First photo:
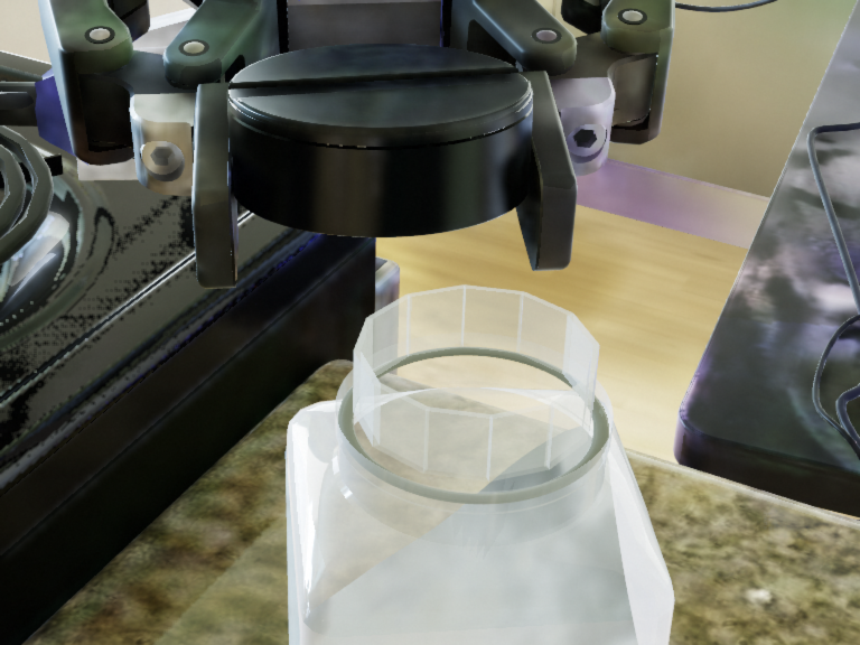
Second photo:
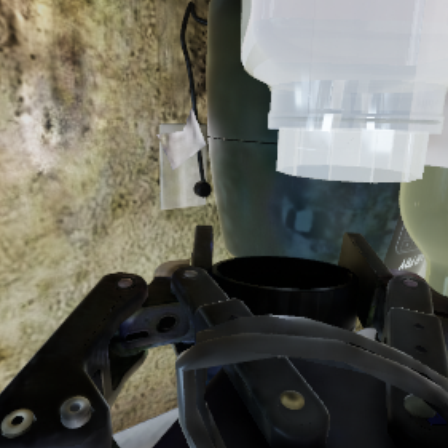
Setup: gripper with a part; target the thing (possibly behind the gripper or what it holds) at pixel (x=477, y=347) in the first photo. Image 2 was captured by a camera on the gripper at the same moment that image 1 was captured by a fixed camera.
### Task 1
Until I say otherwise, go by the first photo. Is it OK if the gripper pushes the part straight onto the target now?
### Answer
Not yet. Swing the part's back end 7 degrees nearer to the camera, pivoting on its leading end. Shift the part 20 mm to the right and 4 mm further from the camera. Then push it straight on.
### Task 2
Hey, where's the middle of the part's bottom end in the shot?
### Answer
(381, 183)
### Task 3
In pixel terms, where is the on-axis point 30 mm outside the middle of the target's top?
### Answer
(484, 214)
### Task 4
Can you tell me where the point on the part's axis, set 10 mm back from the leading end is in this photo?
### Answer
(380, 132)
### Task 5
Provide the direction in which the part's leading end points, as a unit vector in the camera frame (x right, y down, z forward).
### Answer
[0.00, 0.91, 0.41]
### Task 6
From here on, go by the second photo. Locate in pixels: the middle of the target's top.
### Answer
(345, 172)
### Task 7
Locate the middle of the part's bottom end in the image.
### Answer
(283, 270)
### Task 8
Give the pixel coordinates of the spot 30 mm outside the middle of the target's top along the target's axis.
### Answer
(337, 253)
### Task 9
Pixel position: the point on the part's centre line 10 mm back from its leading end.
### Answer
(281, 295)
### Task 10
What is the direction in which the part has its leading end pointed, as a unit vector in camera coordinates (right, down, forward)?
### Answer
[0.03, -0.99, -0.13]
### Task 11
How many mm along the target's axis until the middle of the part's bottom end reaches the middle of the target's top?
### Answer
38 mm
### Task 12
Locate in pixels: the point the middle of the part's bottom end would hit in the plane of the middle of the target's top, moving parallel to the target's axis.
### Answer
(289, 170)
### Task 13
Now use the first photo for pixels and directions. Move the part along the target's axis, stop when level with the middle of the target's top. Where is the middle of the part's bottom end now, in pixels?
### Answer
(378, 354)
